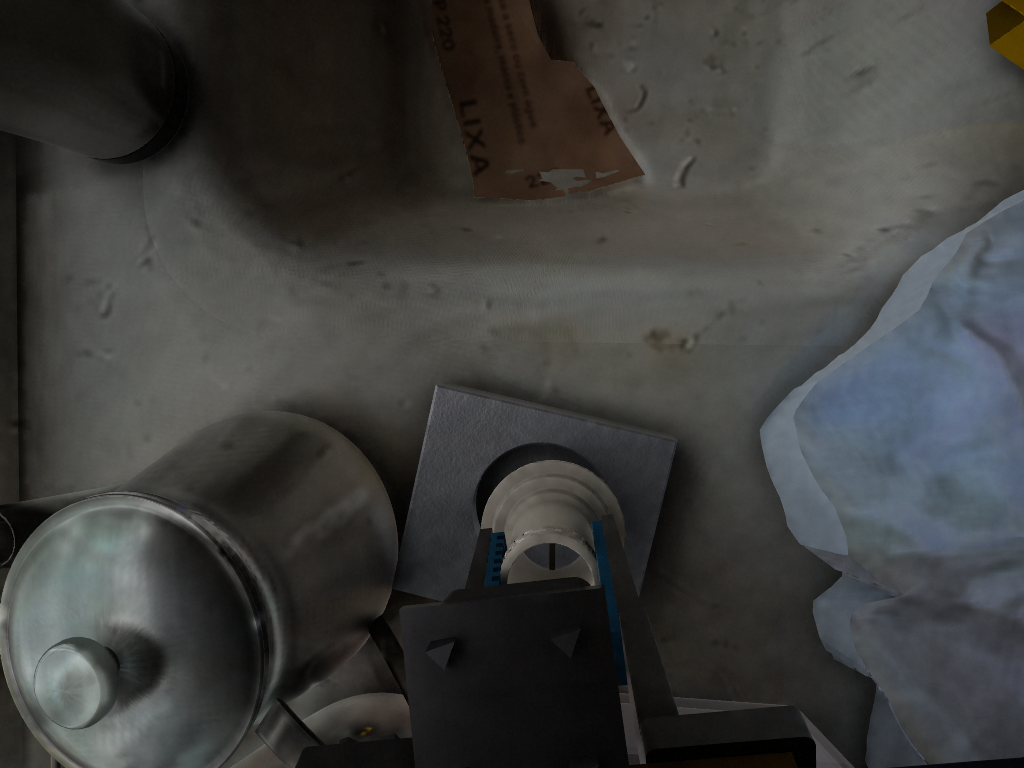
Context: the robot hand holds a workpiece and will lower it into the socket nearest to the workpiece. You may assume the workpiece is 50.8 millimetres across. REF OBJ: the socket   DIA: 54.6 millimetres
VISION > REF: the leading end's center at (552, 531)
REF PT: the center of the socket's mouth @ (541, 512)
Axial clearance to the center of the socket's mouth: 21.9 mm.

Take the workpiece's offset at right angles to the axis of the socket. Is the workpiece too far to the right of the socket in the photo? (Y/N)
Y

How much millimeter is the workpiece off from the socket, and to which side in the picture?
5 mm to the right

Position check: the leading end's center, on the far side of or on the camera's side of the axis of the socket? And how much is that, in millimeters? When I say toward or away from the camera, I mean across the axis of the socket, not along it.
0 mm

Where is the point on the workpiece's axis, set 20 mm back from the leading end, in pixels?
(551, 548)

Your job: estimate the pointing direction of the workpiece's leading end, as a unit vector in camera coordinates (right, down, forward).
[0.08, -0.04, 1.00]

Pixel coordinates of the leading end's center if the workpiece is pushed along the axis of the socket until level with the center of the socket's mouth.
(553, 514)

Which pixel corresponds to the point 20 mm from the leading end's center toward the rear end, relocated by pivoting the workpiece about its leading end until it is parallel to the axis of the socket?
(551, 549)
